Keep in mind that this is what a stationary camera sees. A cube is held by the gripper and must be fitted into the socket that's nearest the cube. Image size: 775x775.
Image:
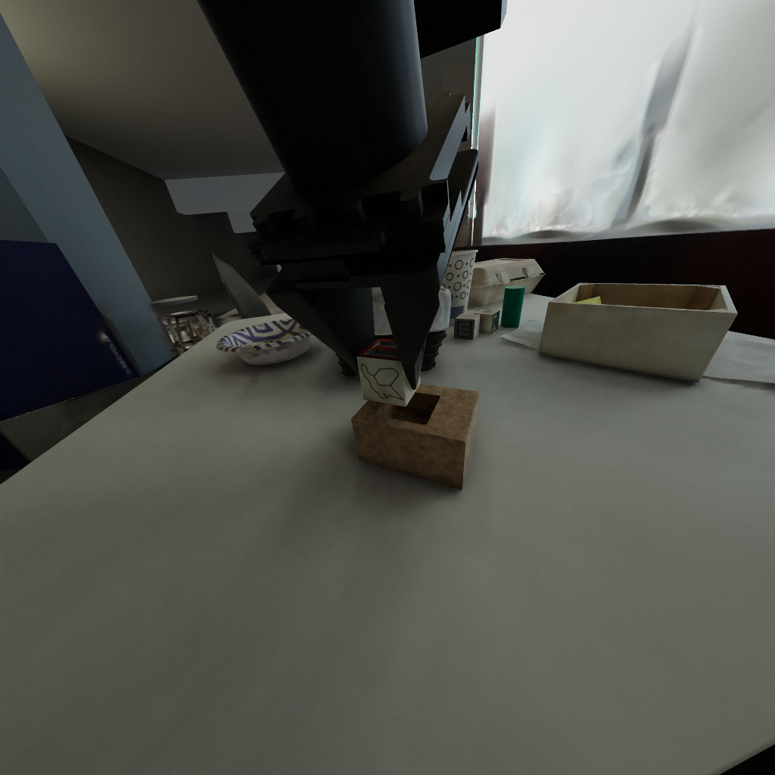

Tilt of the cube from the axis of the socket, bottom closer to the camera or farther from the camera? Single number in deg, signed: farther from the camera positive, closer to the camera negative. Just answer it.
2

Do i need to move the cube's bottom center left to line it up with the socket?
no

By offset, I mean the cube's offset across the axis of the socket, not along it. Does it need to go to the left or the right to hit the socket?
right

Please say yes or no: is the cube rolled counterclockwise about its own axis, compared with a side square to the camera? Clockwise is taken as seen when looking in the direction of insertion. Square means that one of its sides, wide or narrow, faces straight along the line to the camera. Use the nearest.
no

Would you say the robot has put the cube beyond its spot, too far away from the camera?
Yes

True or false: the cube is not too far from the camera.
False

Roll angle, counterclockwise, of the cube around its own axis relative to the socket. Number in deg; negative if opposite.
0

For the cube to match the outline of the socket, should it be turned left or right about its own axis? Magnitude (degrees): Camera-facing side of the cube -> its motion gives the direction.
0°

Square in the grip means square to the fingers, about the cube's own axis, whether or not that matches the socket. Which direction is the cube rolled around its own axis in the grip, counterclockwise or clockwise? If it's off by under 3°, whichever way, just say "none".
none

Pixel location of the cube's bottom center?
(392, 391)

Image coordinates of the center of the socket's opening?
(408, 405)

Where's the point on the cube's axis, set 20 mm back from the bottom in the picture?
(390, 364)

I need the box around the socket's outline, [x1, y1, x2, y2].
[374, 389, 440, 425]

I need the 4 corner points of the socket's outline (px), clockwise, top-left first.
(395, 389), (440, 395), (426, 425), (374, 415)

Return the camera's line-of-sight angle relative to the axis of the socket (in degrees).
57

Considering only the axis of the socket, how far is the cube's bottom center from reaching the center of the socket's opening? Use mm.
10.2 mm

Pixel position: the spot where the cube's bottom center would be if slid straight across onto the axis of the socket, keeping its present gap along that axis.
(408, 392)

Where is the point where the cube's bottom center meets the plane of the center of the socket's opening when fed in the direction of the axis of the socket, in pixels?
(393, 404)
